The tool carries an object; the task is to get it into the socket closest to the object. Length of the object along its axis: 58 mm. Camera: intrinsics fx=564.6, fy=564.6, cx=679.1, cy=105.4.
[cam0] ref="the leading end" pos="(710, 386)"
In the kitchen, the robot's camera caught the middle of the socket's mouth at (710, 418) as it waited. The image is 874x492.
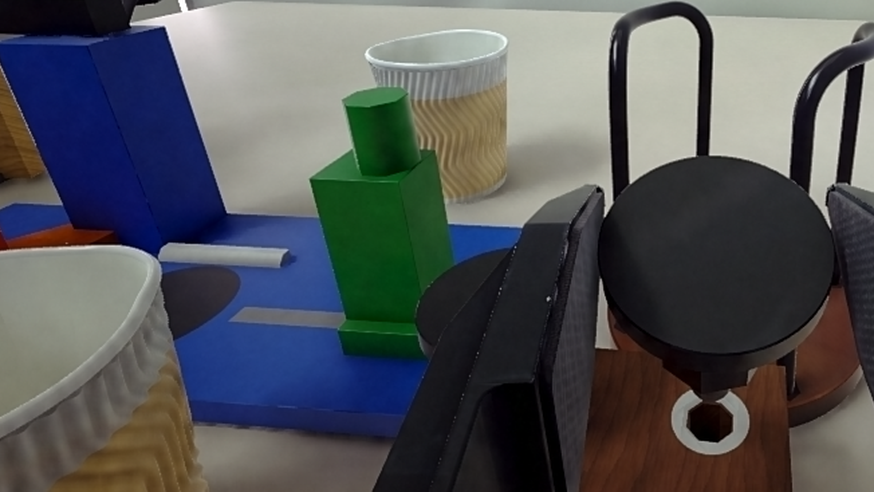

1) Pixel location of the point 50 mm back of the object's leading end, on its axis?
(714, 265)
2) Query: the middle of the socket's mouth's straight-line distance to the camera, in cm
16.7 cm
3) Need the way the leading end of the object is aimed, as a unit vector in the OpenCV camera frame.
[0.02, 0.76, 0.65]
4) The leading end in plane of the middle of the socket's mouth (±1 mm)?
No
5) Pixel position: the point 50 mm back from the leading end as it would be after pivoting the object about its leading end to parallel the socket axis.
(714, 202)
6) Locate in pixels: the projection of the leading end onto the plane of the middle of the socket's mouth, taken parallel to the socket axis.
(708, 439)
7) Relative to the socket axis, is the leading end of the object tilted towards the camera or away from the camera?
Away
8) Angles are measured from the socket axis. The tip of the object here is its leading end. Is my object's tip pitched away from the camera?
Yes.
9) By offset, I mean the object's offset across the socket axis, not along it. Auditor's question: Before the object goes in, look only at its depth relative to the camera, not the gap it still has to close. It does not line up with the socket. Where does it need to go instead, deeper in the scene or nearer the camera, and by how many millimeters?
Deeper in the scene, 6.1 mm
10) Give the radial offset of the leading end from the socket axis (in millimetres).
6.1 mm
